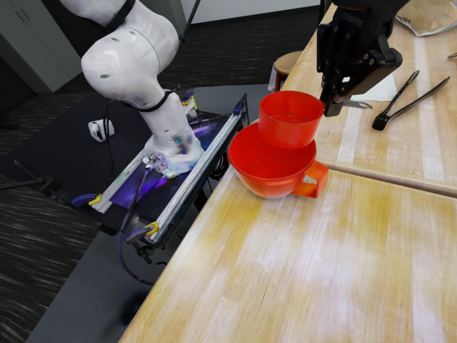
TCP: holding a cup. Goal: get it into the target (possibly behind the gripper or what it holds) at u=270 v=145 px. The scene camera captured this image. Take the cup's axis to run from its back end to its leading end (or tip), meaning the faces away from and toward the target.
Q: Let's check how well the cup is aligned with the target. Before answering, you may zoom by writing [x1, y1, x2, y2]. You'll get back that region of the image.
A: [190, 40, 410, 260]
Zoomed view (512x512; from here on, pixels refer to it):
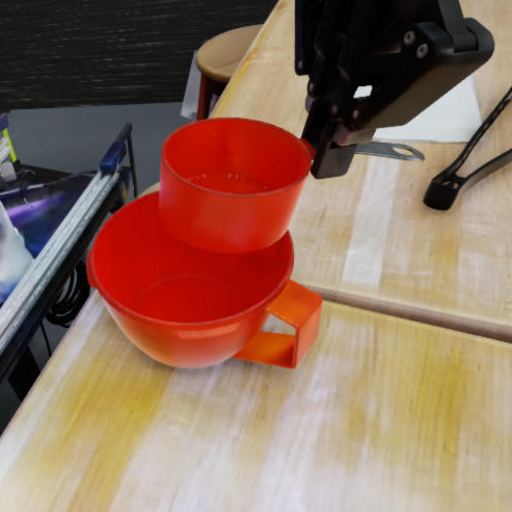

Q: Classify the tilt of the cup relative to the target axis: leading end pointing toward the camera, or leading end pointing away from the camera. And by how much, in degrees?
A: 2.7 degrees toward

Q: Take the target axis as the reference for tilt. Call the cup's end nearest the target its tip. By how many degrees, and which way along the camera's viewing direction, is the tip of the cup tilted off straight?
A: 2.7° toward the camera

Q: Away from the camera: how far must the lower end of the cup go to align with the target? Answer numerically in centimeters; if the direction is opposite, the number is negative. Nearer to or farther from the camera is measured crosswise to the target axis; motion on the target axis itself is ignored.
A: -1.55

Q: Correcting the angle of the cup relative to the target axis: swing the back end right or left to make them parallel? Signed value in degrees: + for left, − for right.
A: 6.9

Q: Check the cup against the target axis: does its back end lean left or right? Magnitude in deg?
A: 6.9 degrees right

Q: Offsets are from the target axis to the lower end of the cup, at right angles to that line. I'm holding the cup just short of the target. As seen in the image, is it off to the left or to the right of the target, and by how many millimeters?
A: To the right, 23.1 mm

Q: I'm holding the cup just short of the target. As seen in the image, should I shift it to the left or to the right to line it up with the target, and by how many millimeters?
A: To the left, 23.1 mm
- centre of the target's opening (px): x=187, y=246
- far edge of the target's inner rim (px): x=190, y=186
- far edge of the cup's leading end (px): x=221, y=176
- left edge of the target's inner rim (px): x=94, y=247
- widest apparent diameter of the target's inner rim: 197 px
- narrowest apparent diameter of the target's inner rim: 135 px
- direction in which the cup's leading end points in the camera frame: [0.05, 0.66, 0.75]
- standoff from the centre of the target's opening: 1.66 cm
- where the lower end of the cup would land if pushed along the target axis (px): x=221, y=230
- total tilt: 7.4 degrees
